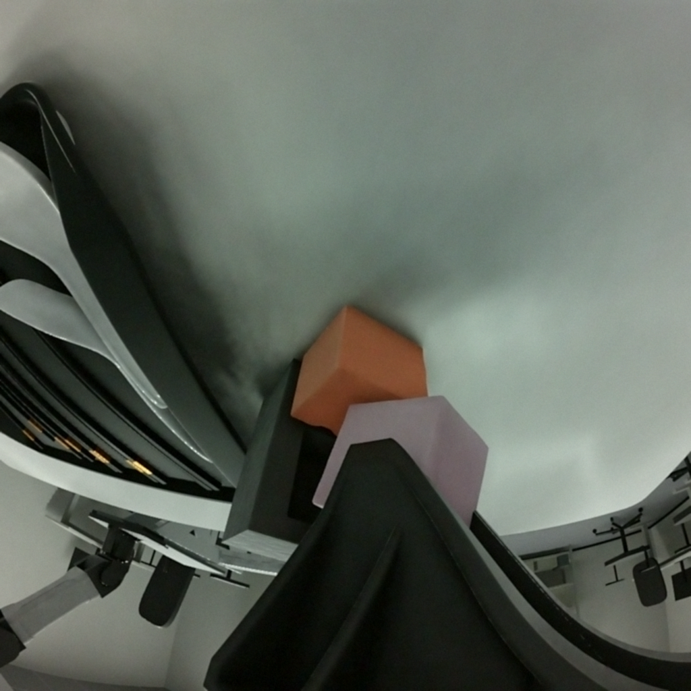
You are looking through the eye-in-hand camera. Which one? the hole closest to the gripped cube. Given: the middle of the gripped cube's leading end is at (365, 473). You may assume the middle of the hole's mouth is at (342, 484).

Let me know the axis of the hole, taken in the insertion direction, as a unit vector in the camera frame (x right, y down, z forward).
[-0.52, 0.59, 0.62]

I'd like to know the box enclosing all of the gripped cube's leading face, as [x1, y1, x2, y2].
[309, 403, 406, 533]

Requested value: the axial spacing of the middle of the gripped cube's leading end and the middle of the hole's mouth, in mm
14.7 mm

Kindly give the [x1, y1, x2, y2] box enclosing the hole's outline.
[286, 426, 384, 541]

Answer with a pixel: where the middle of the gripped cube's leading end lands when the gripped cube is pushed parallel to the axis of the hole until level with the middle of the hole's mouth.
(342, 486)

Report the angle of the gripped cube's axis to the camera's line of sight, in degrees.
48°

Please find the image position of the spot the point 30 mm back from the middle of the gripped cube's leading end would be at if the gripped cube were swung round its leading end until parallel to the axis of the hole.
(427, 435)

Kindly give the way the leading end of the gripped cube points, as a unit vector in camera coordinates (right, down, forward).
[-0.69, 0.18, 0.70]

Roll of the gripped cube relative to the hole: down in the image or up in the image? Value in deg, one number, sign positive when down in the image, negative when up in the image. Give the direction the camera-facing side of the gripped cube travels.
-3

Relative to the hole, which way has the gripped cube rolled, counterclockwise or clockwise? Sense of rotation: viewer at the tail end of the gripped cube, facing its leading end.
Clockwise

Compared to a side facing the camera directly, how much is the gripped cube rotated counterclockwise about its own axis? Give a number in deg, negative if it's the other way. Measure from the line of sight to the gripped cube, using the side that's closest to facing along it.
-18

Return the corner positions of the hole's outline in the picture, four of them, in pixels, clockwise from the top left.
(304, 426), (384, 458), (380, 541), (286, 516)

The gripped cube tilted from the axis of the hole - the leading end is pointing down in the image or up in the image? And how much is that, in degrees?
Up, 26°

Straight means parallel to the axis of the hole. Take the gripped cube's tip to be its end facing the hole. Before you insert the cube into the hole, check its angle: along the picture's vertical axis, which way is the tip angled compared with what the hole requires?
Up

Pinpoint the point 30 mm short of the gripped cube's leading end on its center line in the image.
(445, 479)
